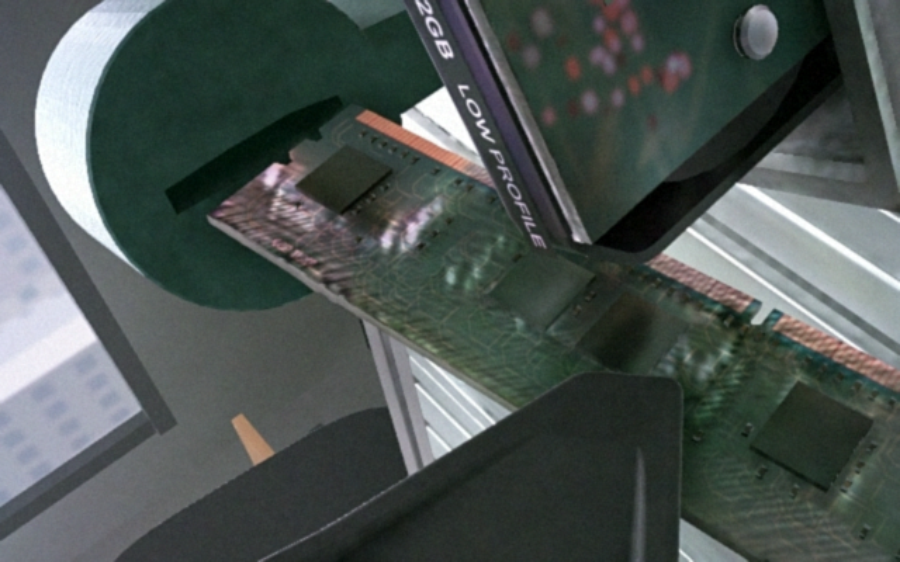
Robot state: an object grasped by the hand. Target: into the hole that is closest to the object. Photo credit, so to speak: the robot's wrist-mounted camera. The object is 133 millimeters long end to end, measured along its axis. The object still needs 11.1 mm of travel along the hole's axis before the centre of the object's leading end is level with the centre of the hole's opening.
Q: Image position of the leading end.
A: (283, 159)
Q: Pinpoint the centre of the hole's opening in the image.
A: (258, 150)
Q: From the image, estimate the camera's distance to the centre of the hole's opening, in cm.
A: 17.4 cm
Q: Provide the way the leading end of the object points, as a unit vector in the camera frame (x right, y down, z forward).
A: [-0.76, -0.44, 0.48]
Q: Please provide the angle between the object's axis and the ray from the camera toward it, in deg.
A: 50
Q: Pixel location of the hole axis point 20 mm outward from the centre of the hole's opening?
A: (308, 165)
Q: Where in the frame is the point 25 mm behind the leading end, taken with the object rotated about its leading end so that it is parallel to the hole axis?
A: (355, 181)
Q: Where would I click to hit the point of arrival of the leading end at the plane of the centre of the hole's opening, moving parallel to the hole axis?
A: (257, 151)
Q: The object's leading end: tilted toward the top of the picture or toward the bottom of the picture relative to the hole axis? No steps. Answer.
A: Up
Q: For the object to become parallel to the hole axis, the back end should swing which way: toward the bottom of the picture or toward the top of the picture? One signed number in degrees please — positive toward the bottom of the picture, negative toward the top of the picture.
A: -10
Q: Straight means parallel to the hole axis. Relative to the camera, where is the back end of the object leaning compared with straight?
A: Away from the camera
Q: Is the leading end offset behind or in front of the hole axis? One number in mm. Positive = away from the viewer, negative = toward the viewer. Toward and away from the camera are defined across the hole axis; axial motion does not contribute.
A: -0.1
